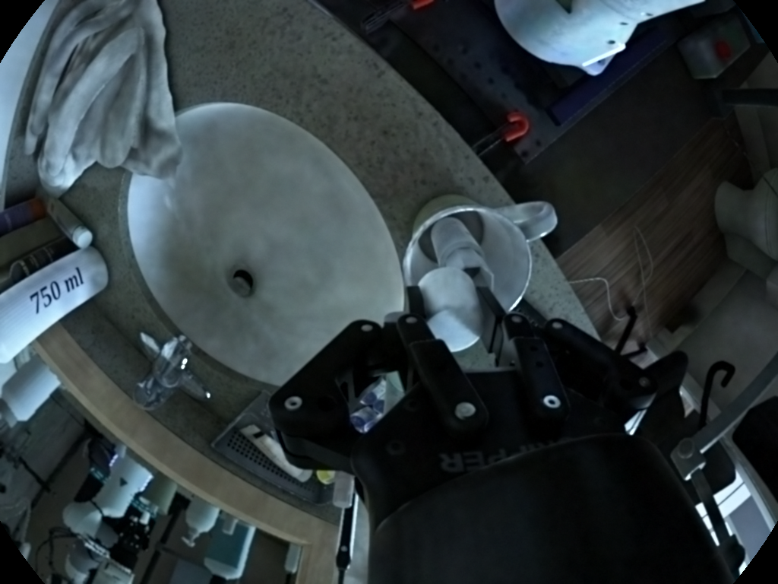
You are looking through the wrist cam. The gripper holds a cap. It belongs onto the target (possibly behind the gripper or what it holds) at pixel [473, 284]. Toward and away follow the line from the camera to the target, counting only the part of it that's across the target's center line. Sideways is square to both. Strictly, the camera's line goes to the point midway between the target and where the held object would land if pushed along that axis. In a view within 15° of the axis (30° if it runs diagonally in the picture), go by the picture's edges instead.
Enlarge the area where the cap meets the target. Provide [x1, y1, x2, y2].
[320, 190, 510, 380]
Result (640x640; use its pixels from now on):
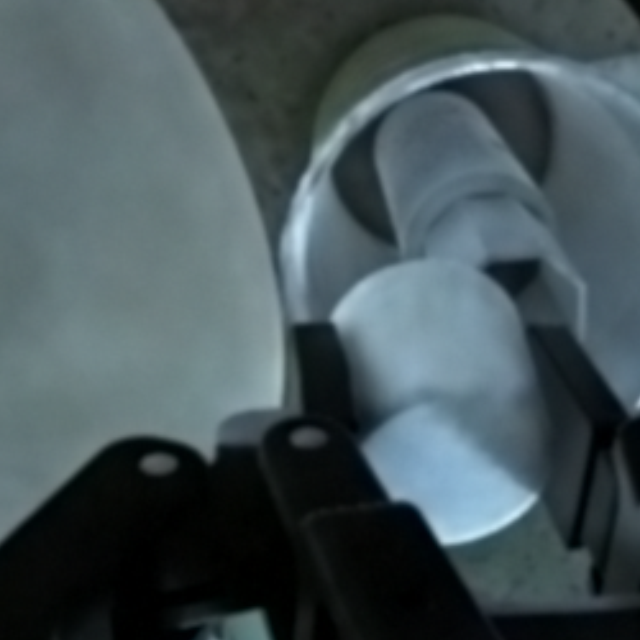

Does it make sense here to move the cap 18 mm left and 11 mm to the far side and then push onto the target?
No. That move goes the wrong way. Tilt the cap's rear end 3.2 degrees right and 8.9 degrees to the near side, pivoting on its leading end. Move the cap 18 mm right and 11 mm to the far side. Then push it straight on.

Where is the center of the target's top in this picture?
(517, 318)

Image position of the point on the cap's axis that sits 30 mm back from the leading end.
(446, 454)

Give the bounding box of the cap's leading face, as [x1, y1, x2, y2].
[324, 255, 517, 414]

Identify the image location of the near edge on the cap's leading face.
(387, 262)

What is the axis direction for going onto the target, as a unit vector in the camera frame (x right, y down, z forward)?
[0.03, -0.44, 0.90]

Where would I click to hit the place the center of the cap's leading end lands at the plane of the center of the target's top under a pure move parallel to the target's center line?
(411, 305)

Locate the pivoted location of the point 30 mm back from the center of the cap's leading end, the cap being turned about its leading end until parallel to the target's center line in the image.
(446, 428)
